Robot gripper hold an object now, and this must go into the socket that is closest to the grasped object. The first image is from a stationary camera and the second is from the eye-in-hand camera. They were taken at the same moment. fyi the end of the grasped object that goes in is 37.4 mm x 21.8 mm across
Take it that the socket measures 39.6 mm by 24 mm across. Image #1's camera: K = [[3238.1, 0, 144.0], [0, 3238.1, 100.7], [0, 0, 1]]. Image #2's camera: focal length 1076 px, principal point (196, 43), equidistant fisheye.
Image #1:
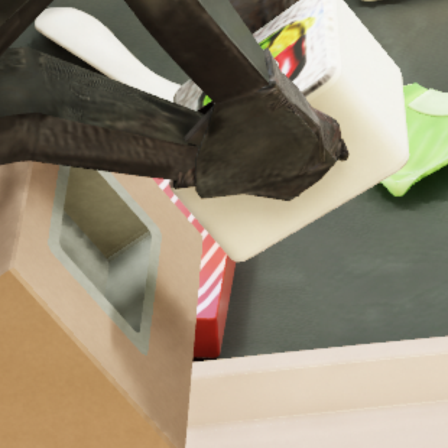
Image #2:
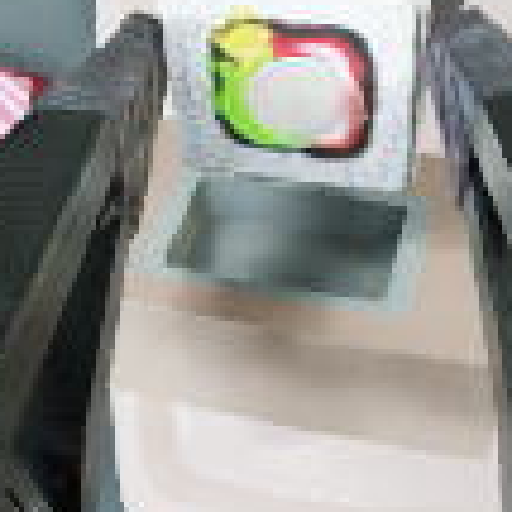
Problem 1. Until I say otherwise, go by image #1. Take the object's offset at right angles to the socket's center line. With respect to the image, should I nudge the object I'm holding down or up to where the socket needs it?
up
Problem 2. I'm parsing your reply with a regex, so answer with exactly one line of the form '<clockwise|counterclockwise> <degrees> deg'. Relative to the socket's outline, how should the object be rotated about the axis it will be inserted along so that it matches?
clockwise 2 deg
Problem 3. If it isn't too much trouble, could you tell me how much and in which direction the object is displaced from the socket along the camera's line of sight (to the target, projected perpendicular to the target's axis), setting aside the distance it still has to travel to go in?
4 mm toward the camera
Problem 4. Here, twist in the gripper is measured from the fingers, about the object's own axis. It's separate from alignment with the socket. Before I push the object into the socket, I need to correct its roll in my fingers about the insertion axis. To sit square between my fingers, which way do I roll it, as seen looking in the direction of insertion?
Counterclockwise
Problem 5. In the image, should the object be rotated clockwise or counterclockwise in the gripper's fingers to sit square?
counterclockwise
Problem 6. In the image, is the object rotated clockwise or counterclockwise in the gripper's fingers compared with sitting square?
clockwise
